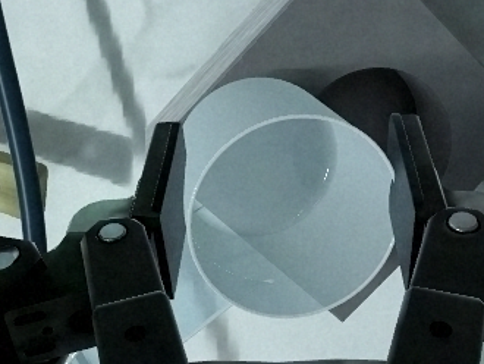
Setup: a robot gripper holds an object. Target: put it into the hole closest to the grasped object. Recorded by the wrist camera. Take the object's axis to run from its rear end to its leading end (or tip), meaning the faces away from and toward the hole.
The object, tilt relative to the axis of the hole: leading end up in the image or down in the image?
up

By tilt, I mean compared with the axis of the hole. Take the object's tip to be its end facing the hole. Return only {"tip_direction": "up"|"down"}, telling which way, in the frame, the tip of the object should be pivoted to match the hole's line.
{"tip_direction": "down"}

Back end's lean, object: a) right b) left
a
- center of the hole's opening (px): (373,149)
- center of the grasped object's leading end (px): (255,156)
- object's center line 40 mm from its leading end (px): (288,209)
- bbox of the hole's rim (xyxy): [293, 67, 451, 226]
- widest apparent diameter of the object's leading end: 161 px
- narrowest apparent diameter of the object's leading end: 150 px
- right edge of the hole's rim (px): (451,146)
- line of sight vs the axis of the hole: 23 degrees
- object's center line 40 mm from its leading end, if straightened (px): (281,202)
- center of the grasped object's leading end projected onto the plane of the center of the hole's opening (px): (251,149)
